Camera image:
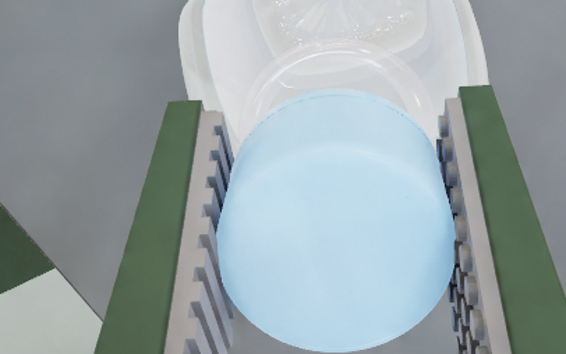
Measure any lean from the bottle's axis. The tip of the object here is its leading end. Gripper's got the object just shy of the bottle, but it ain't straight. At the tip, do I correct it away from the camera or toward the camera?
Away
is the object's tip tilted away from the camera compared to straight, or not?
no
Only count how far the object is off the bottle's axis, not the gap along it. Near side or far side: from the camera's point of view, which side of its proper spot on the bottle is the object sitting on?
Far side
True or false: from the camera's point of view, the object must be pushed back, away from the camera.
False
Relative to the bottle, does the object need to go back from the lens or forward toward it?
Forward toward the lens, 2 mm.
